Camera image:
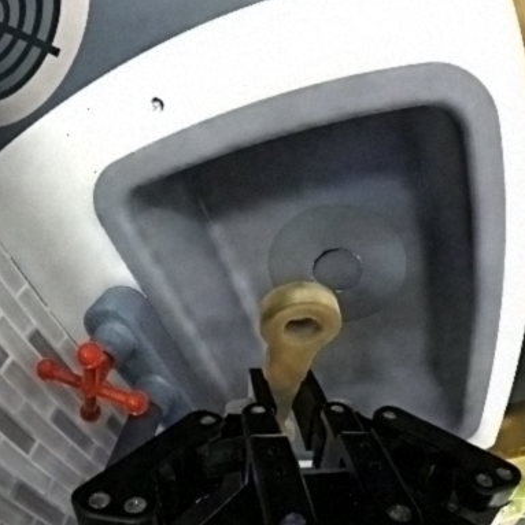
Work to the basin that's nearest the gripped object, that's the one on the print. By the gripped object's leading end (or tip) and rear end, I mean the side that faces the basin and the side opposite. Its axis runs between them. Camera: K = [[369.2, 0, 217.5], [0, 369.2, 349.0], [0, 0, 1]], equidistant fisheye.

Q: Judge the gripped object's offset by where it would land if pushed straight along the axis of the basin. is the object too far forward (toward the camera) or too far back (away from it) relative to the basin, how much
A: too far back, 10.1 mm

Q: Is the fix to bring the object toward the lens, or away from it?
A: Toward the lens, 10.1 mm.

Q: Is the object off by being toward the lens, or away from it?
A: Away from the lens, 10.1 mm.

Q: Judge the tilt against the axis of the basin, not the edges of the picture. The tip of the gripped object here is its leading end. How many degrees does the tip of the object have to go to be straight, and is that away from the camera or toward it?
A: 11°, away from the camera

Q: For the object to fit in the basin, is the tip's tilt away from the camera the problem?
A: No

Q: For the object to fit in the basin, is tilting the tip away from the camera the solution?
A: Yes

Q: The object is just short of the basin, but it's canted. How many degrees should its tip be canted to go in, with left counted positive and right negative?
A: -11°

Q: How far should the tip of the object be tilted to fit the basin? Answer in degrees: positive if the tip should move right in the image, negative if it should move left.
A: +11°

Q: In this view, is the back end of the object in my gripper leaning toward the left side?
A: No

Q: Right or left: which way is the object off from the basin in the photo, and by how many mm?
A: Left, 29.7 mm

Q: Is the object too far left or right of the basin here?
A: left
